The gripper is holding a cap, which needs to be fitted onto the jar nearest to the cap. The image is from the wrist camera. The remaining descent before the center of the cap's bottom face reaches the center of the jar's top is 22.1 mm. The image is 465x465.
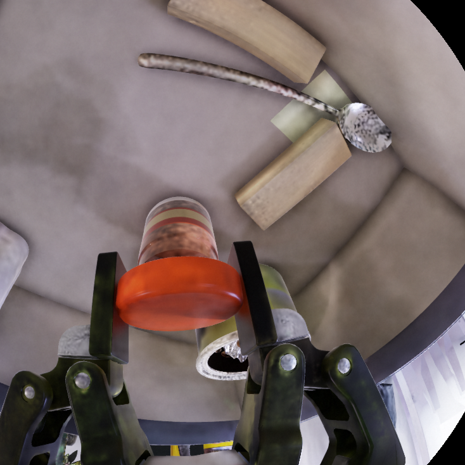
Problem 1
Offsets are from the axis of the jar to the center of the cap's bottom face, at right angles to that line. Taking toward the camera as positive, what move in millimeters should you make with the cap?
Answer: -20 mm

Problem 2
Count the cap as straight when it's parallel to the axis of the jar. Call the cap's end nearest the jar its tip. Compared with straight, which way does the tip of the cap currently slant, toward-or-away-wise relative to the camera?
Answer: Toward the camera

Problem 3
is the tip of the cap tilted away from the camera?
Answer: no
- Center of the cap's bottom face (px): (178, 288)
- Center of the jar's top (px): (178, 281)
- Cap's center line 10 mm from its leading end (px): (180, 315)
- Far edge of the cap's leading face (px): (179, 309)
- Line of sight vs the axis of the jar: 46.9°
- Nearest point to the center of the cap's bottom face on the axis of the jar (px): (179, 319)
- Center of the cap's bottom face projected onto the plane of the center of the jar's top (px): (176, 249)
